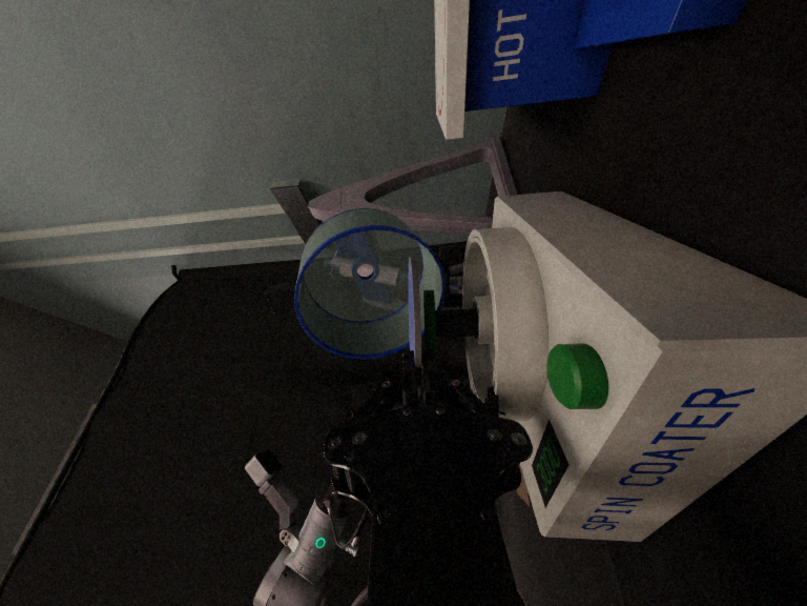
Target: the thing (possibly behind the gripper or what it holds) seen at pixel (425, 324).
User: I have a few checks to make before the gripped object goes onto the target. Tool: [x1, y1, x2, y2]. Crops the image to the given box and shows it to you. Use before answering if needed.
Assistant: [340, 200, 570, 430]
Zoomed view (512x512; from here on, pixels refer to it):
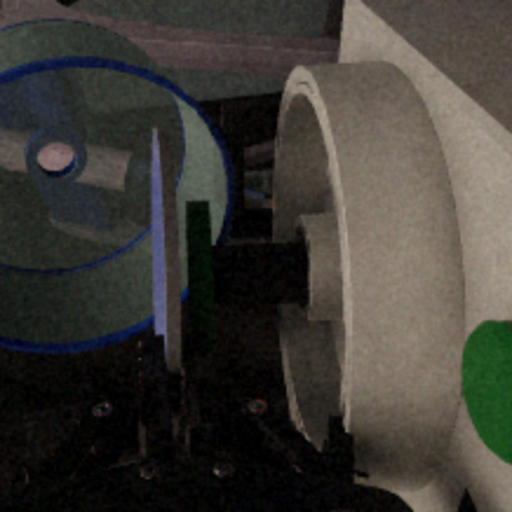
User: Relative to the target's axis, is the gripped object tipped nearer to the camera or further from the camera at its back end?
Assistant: Nearer
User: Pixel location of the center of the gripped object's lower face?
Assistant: [168, 278]
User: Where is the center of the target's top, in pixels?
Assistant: [189, 276]
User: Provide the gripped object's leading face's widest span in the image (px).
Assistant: 311
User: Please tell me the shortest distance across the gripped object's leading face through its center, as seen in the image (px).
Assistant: 19
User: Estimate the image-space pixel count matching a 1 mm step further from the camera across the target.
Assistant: 0.1
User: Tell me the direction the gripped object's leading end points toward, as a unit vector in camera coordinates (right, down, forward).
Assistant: [1.00, -0.03, 0.01]
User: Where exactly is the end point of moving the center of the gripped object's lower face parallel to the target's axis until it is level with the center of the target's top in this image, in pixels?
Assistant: [190, 277]
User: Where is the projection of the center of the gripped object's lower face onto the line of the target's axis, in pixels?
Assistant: [167, 277]
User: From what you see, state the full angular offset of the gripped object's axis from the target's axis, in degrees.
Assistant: 7
